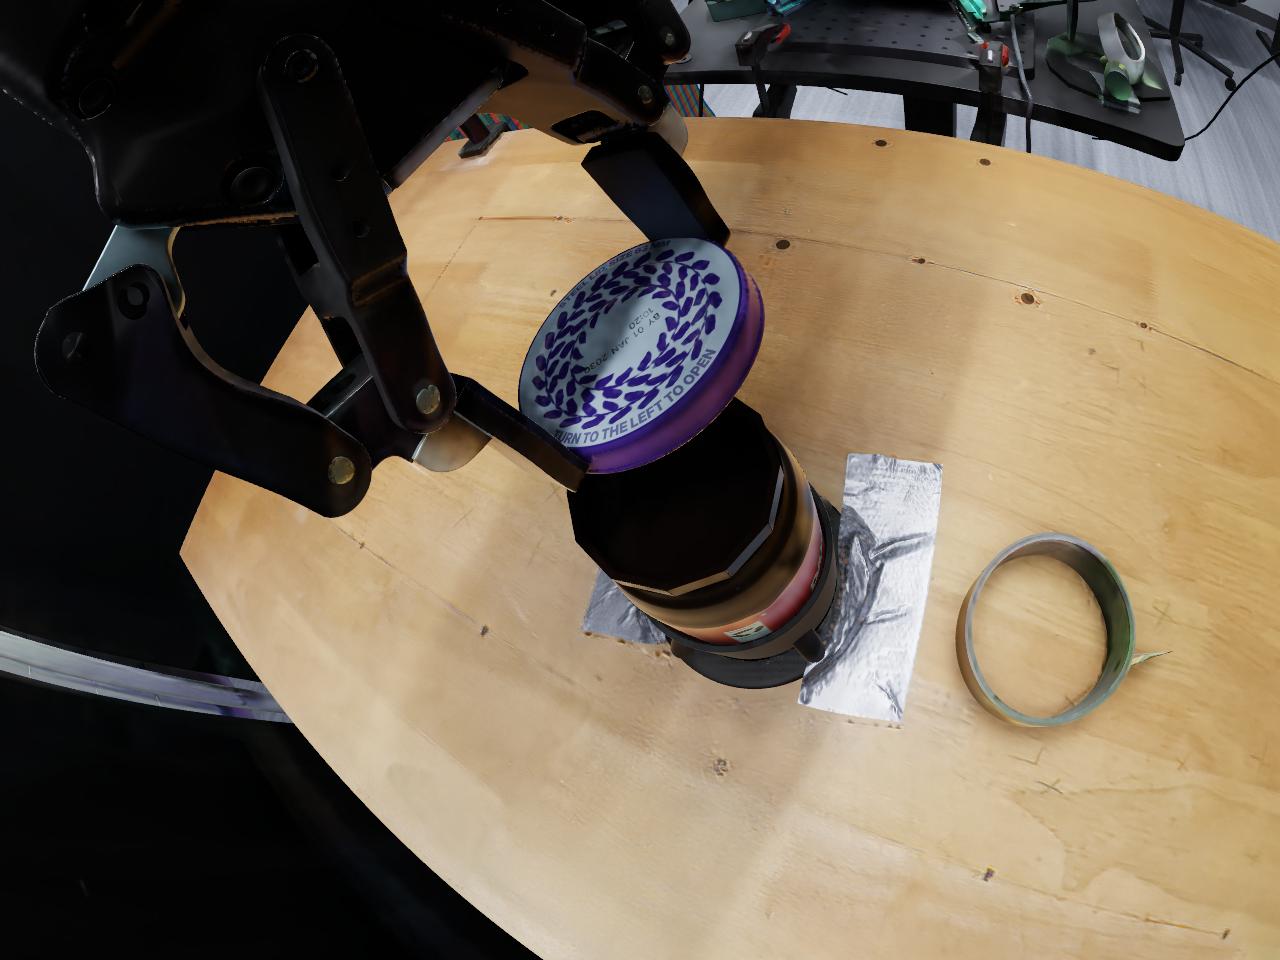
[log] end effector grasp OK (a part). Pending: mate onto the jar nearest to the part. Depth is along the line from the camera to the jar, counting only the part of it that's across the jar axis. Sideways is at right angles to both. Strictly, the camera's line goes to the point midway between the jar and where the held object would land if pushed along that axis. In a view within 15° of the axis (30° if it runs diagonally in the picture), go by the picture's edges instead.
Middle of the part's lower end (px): (640, 353)
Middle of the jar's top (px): (667, 478)
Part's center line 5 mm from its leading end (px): (629, 341)
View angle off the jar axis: 29°
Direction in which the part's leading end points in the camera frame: [0.54, 0.43, 0.73]
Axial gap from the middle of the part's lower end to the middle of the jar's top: 25.6 mm
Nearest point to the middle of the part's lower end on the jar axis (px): (631, 436)
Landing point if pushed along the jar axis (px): (672, 403)
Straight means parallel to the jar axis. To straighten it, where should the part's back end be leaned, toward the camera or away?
It should be leaned toward the camera.
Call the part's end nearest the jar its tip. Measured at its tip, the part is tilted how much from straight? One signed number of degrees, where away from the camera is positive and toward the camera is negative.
-11°
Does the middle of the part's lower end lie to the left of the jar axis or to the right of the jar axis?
Right
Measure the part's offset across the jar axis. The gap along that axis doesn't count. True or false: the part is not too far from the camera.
False
